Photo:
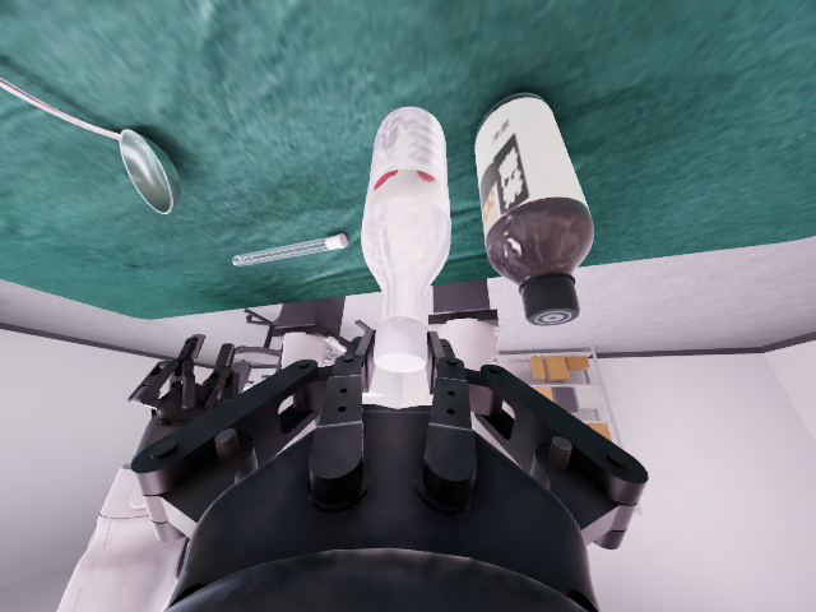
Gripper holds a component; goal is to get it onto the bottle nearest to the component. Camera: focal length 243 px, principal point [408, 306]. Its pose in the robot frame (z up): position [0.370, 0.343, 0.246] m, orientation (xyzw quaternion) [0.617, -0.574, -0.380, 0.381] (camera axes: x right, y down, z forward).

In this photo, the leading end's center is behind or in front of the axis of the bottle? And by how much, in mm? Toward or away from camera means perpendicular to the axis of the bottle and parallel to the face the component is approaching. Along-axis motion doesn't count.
Hard to tell from this view: probably between 5.0 mm in front and 5.0 mm behind. A closer look or another angle would help.
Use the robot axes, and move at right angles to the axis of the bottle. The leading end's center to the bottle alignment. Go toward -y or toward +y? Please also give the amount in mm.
-y, 0.2 mm
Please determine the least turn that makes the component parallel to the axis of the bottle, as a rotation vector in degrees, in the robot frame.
[0, -10, 0]
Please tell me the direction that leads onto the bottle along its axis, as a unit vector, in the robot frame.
[0.00, 0.00, -1.00]
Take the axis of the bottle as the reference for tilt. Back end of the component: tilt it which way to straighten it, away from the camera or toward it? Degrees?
Away from the camera, 10°
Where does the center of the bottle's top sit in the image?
[402, 323]
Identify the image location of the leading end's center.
[401, 330]
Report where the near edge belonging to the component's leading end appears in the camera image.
[402, 315]
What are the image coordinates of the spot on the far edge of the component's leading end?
[401, 342]
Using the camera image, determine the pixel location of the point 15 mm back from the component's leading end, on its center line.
[400, 352]
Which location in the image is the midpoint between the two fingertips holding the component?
[401, 348]
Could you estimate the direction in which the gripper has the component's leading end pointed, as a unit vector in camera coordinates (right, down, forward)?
[0.02, -0.82, 0.57]
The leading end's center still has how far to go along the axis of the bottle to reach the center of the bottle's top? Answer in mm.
5.3 mm
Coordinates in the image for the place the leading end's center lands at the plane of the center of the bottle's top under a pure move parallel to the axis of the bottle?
[402, 322]
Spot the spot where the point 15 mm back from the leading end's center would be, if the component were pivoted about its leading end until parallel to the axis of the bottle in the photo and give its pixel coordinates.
[400, 354]
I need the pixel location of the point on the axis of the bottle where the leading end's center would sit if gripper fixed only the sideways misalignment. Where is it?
[402, 330]
